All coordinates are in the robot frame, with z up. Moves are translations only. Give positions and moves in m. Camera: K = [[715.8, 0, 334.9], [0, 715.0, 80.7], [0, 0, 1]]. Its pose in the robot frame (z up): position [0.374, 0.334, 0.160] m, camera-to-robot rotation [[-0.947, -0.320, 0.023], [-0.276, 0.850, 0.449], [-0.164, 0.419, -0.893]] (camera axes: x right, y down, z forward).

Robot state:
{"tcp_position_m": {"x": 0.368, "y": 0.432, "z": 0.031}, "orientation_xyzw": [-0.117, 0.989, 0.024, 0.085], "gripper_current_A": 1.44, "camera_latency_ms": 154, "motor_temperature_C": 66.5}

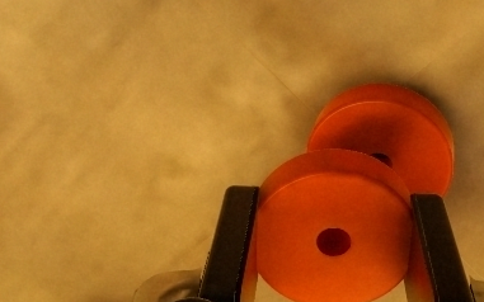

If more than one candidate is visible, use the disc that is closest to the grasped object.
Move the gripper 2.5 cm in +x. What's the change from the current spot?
{"x": 0.025, "y": 0.000, "z": 0.000}

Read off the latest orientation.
[-0.117, 0.989, 0.024, 0.085]

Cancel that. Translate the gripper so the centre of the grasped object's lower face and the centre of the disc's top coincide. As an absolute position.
{"x": 0.361, "y": 0.427, "z": 0.012}
